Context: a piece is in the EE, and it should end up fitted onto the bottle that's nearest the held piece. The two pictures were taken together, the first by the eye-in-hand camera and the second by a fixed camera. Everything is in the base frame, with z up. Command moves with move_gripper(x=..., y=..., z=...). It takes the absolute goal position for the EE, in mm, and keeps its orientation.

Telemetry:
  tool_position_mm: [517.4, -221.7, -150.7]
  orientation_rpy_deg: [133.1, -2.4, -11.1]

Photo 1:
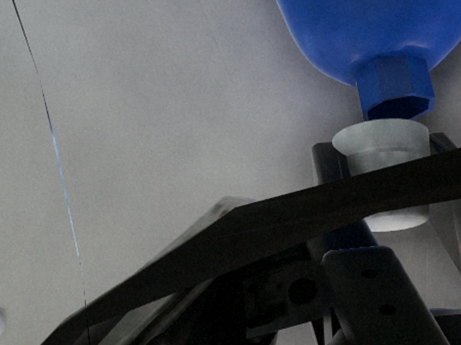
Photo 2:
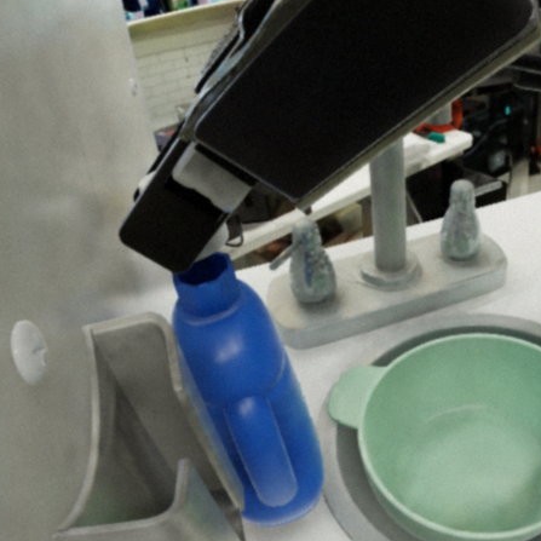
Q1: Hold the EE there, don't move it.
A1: move_gripper(x=517.4, y=-221.7, z=-150.7)

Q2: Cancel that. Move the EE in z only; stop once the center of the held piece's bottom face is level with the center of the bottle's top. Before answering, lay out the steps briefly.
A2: Now at [517.4, -221.7, -150.7]
Move by [0.0, 0.0, -5.6]
x: 517.4 + 0.0 = 517.4
y: -221.7 + 0.0 = -221.7
z: -150.7 - 5.6 = -156.3
Answer: move_gripper(x=517.4, y=-221.7, z=-156.3)
